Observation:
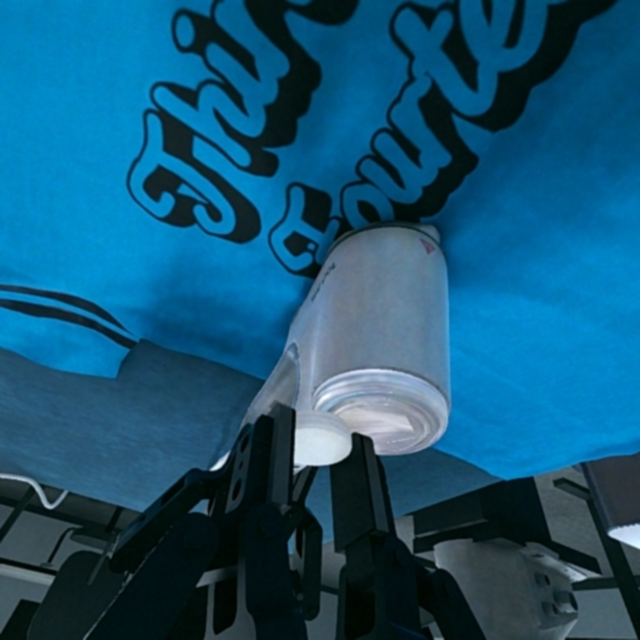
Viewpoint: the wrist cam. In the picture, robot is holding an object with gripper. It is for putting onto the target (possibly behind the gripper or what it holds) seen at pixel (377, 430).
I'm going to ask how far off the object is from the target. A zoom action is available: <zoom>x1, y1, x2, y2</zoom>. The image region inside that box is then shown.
<zoom>180, 220, 500, 540</zoom>
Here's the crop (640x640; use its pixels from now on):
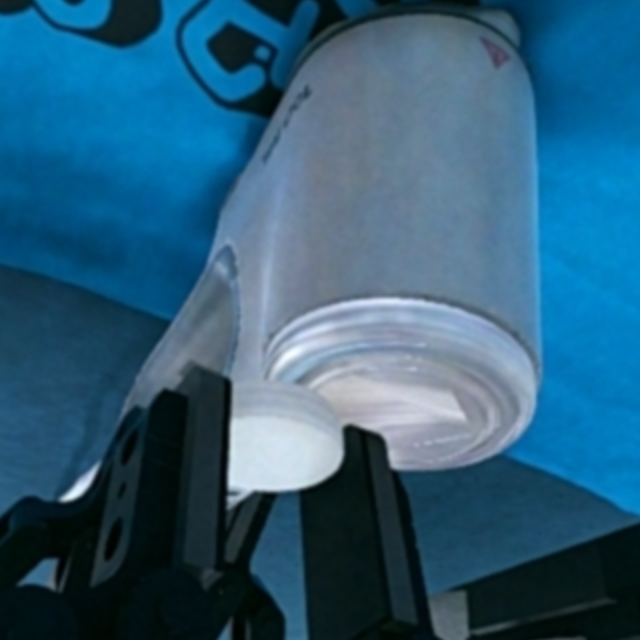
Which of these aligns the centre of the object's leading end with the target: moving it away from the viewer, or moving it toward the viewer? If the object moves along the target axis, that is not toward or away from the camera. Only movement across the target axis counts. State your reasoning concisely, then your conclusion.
Leading end at (267, 417), target at (394, 420)
Gap along the axis ≈ 3.7 mm
Pushed straight on, it lands at (270, 401)
Its miss has a component of 4.2 px toward the viewer
Scale that way ≈ 2.46 px/mm
Offset = 4.2 / 2.46 = 1.7 mm
Answer: away
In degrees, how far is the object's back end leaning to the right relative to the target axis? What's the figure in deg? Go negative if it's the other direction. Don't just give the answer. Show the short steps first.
Leading end at (267, 417)
10 mm back along its center line: (265, 464)
If it were straight, that would be at (260, 465)
The difference has a component of 5.4 px to the right
At about 5.19 px/mm, that's 5.4 / 5.19 = 1.0 mm
Its back end leans asin(1.0 / 10) = 6° that way, so its leading end points to the left
Answer: 6
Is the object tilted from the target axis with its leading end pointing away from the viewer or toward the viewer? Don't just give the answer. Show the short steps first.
Leading end at (267, 417)
10 mm back along its center line: (265, 464)
If it were straight, that would be at (260, 465)
The difference has a component of 0.9 px toward the viewer
At about 2.33 px/mm, that's 0.9 / 2.33 = 0.4 mm
Its back end leans asin(0.4 / 10) = 2° that way, so its leading end points away from the viewer
Answer: away
